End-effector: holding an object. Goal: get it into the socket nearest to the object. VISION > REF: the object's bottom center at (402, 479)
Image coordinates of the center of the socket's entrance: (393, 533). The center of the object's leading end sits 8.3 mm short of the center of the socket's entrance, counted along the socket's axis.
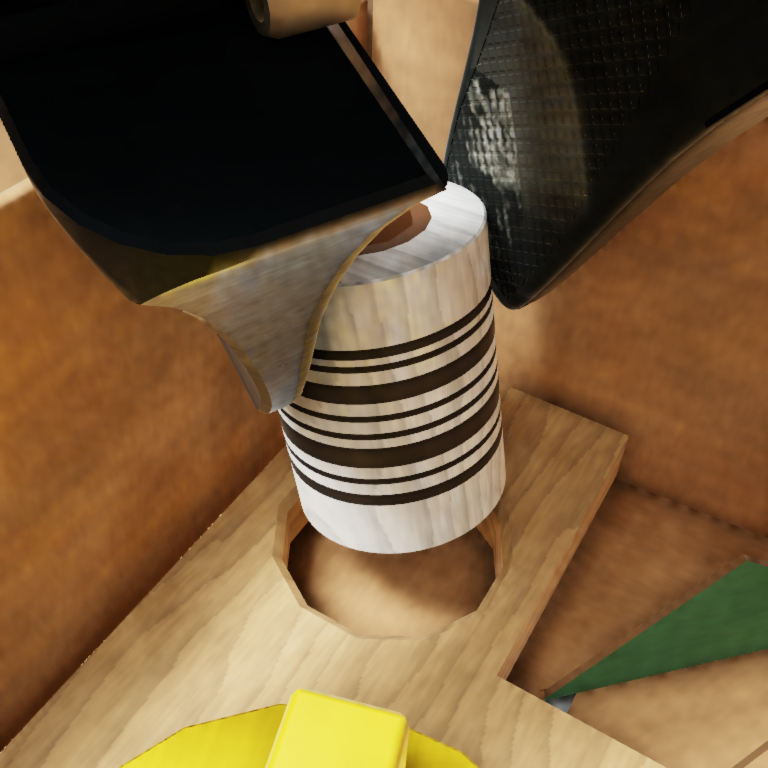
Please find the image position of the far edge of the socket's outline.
(398, 446)
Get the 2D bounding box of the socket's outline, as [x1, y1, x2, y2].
[277, 447, 508, 636]
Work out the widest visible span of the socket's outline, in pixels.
232
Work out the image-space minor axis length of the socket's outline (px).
189
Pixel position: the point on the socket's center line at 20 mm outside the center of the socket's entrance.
(397, 454)
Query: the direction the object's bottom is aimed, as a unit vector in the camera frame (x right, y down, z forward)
[0.13, 0.82, 0.56]
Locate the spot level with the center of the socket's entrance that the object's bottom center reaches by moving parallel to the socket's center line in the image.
(400, 510)
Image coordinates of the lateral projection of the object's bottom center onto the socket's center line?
(394, 502)
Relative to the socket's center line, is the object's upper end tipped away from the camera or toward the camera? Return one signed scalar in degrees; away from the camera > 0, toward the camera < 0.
9
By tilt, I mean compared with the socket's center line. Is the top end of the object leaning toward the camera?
No
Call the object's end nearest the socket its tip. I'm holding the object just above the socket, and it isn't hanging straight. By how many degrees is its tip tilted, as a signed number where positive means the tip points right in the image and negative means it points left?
10°
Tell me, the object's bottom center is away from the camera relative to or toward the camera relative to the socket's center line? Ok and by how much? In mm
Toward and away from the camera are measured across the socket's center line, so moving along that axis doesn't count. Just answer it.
5 mm away
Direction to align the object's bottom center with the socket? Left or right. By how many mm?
1 mm left
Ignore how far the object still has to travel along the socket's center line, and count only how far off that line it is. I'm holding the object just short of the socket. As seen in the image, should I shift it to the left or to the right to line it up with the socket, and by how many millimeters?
To the left, 1 mm
